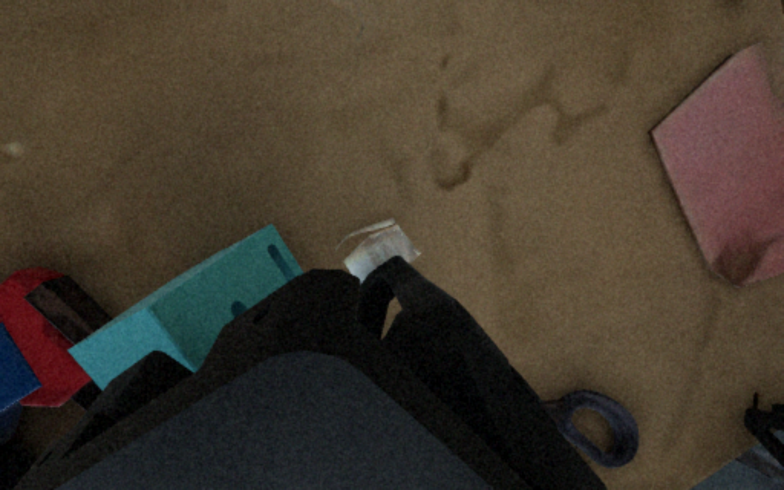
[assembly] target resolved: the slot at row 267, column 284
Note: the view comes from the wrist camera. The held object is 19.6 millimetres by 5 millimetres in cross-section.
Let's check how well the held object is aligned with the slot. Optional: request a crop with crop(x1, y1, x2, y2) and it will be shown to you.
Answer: crop(220, 230, 480, 490)
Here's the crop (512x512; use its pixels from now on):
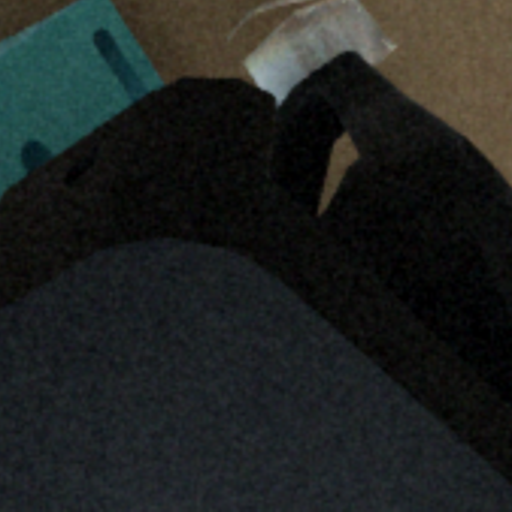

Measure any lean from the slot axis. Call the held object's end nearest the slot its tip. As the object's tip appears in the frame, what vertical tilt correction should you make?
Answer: Tip tilted up

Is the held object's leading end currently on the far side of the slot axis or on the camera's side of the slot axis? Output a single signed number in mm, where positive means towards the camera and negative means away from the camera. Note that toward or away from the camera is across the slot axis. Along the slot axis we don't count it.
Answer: 9.3

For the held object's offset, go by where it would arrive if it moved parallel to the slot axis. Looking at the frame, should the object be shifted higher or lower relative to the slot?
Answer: Higher

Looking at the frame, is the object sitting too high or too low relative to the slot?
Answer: Too low

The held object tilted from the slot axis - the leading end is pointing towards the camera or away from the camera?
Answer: towards

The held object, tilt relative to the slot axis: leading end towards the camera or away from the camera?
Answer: towards

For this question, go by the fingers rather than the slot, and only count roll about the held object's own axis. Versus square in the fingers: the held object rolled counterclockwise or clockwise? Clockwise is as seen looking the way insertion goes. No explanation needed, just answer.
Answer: clockwise

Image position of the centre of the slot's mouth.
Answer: (125, 74)

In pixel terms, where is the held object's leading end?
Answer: (261, 89)

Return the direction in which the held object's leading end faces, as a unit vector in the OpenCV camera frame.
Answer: [-0.85, 0.52, 0.01]

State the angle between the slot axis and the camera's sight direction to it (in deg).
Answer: 60

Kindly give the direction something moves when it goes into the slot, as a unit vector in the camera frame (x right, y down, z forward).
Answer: [-0.87, 0.43, 0.25]

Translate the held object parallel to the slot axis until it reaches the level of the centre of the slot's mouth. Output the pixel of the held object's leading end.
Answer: (137, 148)
